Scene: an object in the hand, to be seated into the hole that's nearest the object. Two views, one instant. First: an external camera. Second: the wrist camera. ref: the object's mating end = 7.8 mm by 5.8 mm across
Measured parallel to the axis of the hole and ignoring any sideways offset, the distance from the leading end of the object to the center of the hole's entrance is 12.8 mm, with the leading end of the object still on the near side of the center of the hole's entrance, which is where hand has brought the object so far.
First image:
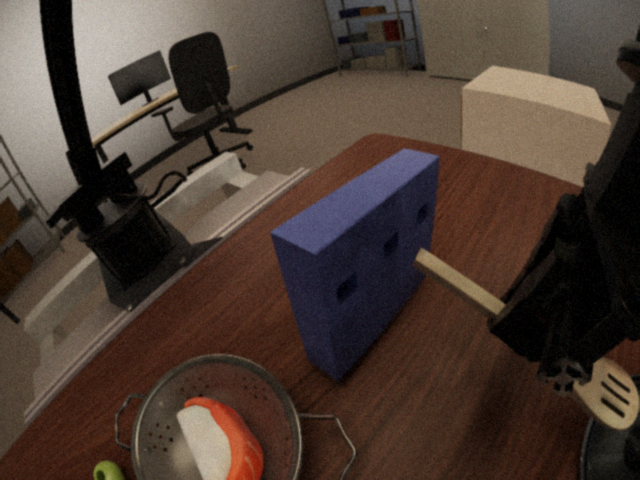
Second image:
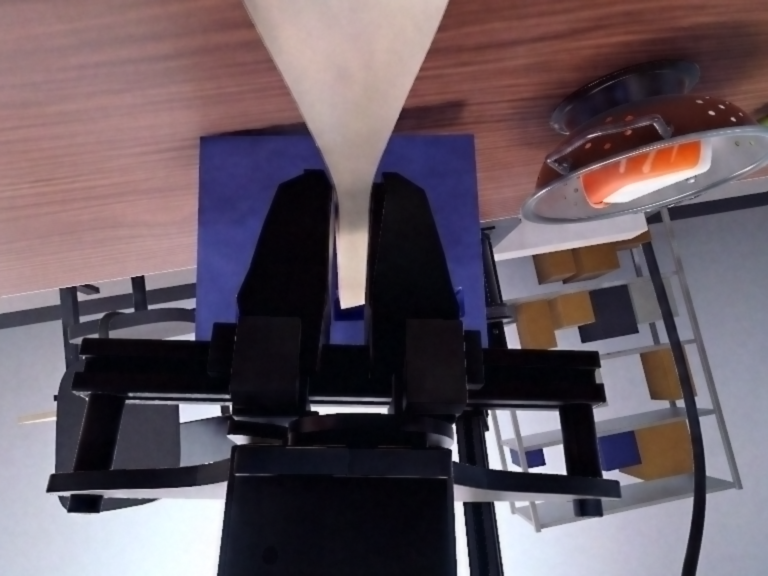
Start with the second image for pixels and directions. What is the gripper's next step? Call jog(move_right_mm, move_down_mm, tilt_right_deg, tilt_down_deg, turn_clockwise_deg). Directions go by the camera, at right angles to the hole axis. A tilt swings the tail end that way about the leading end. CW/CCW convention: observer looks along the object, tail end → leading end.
jog(-0.1, 0.0, 1, 14, 8)
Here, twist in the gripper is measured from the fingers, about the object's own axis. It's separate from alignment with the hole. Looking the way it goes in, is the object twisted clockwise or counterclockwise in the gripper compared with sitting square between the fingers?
It's twisted counterclockwise in the gripper.
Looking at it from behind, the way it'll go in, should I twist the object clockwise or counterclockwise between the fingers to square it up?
clockwise
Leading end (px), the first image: (415, 255)
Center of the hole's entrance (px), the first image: (391, 245)
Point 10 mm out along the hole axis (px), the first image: (410, 253)
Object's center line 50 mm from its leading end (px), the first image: (509, 317)
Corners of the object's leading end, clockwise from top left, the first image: (421, 246), (418, 254), (410, 264), (412, 257)
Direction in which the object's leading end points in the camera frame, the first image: [-0.74, -0.51, 0.44]
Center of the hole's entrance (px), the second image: (351, 305)
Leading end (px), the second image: (351, 299)
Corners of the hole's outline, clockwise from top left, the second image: (332, 290), (369, 289), (370, 320), (333, 321)
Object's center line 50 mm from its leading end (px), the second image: (349, 218)
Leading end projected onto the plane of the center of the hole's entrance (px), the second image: (351, 305)
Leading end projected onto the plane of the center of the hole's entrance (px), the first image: (391, 245)
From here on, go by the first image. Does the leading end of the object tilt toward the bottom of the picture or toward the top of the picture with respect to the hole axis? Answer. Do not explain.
Up
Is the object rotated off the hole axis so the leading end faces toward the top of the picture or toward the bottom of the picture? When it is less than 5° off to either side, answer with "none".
Up
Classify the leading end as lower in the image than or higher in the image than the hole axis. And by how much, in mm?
0.0 mm
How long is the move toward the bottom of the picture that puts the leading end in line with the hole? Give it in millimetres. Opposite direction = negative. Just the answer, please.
0.0
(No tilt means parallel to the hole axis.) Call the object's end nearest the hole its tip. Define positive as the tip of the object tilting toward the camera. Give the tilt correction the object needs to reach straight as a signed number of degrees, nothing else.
-9
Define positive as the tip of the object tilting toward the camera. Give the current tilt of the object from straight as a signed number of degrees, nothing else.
9
